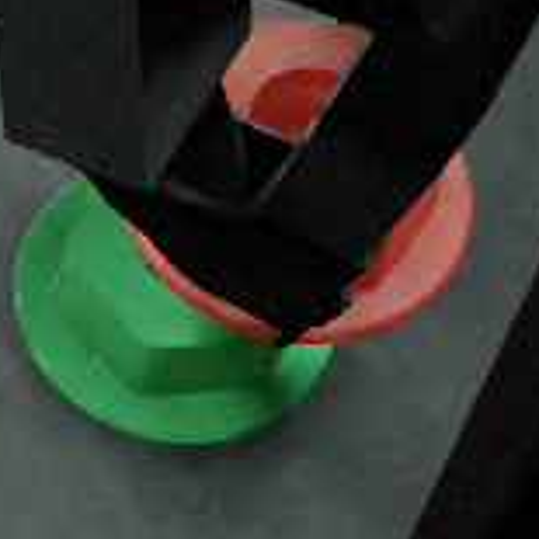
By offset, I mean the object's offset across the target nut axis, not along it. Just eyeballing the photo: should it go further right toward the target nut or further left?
It should go further left.
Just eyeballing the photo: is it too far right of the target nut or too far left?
It's too far right.
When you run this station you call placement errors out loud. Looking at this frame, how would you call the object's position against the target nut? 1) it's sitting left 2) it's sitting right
2
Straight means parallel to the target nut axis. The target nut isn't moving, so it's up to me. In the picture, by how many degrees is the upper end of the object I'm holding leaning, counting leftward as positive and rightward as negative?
3°
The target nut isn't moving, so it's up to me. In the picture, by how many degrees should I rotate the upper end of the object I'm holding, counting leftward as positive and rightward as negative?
-3°
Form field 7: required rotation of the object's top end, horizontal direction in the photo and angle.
Right, 3°
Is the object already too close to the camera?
Yes
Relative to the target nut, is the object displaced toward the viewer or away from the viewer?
Toward the viewer
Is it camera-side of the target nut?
Yes.
